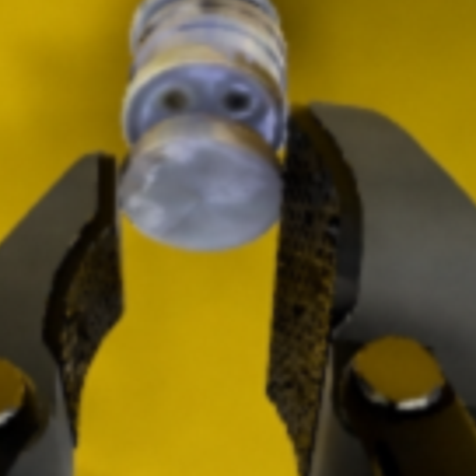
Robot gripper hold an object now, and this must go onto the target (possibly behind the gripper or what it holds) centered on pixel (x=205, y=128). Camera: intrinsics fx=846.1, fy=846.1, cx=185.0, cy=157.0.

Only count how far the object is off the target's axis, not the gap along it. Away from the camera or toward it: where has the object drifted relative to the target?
Away from it
